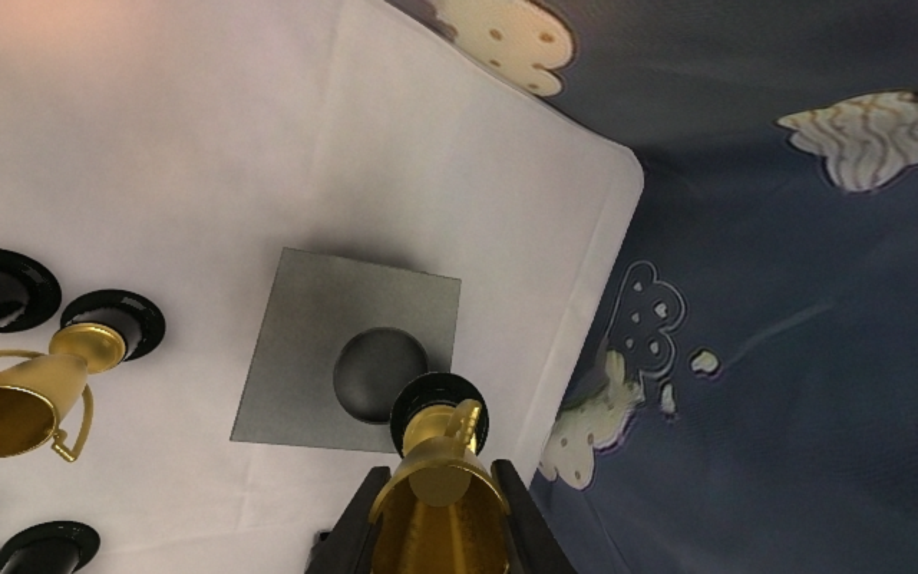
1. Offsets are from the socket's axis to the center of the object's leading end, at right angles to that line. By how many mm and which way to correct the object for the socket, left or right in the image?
27.7 mm left
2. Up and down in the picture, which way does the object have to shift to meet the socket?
Up
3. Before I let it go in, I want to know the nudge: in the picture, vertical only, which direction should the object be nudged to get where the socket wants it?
Up
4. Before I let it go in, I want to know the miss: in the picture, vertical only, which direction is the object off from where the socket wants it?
Down
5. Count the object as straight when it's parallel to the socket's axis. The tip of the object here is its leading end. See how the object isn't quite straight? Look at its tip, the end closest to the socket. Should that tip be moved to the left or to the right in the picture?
Left
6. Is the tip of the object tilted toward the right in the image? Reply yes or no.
yes
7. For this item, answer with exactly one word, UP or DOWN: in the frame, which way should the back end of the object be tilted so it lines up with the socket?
UP
